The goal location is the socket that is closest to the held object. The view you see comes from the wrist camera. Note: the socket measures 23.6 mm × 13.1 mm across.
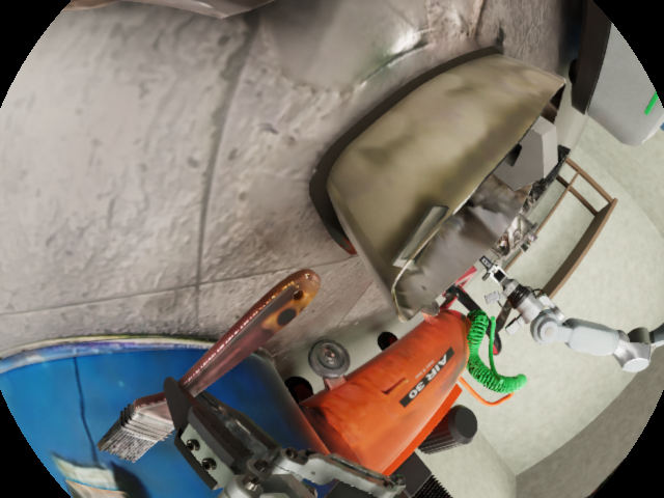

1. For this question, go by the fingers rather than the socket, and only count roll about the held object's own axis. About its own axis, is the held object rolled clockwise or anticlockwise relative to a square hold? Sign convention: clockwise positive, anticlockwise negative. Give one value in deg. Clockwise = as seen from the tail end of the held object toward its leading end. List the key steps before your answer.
Across its leading end, its midline runs from [312, 268] to [320, 278]
Square in the fingers, that would run from [314, 269] to [319, 277]
So it's rolled about 14° anticlockwise
Answer: -14

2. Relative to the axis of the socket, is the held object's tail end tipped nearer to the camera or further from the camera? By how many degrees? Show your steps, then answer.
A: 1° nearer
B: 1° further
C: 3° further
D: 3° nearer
If it were straight, the held object would be seen about 82° from end-on
It's seen about 85° from end-on
Its tail end leans 85 - 82 = 3° further from the camera, so its leading end points nearer to the camera
Answer: C

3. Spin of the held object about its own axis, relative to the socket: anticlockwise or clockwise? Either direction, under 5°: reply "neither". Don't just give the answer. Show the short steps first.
Across its leading end, its midline runs from [312, 268] to [320, 278]
Matched to the socket, that would run from [314, 270] to [318, 277]
So it's rolled about 22° anticlockwise
Answer: Anticlockwise

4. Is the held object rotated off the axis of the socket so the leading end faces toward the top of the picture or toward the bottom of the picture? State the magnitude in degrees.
Up, 11°
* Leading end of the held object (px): [316, 273]
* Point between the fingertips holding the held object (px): [175, 381]
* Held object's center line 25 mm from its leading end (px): [276, 310]
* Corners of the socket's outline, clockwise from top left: [510, 137], [522, 146], [512, 167], [501, 159]
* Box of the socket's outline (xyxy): [501, 137, 522, 167]
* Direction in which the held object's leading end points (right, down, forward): [0.73, -0.65, 0.20]
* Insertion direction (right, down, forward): [0.84, -0.49, 0.25]
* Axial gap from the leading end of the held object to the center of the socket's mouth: 190.0 mm
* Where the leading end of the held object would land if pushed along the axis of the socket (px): [511, 152]
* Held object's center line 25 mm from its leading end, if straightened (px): [269, 301]
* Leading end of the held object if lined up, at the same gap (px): [317, 274]
